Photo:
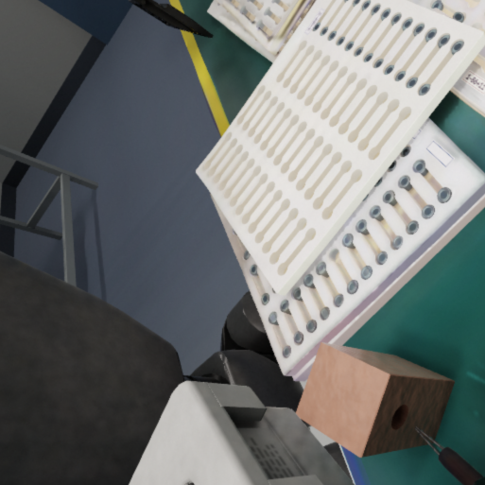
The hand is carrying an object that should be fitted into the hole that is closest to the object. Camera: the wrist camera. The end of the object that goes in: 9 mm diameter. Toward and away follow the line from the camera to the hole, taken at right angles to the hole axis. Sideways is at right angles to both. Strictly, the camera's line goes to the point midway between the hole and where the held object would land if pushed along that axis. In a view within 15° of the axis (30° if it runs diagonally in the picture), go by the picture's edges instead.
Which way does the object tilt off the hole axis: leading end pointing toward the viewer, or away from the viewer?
Away
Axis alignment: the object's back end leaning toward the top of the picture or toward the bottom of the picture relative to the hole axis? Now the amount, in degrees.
Down, 11°
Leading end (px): (415, 427)
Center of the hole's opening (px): (400, 417)
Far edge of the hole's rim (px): (405, 420)
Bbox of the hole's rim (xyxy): [391, 404, 408, 429]
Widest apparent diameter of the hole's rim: 28 px
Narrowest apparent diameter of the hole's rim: 13 px
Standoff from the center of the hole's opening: 10.2 mm
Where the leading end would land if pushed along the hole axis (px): (400, 419)
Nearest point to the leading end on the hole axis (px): (415, 425)
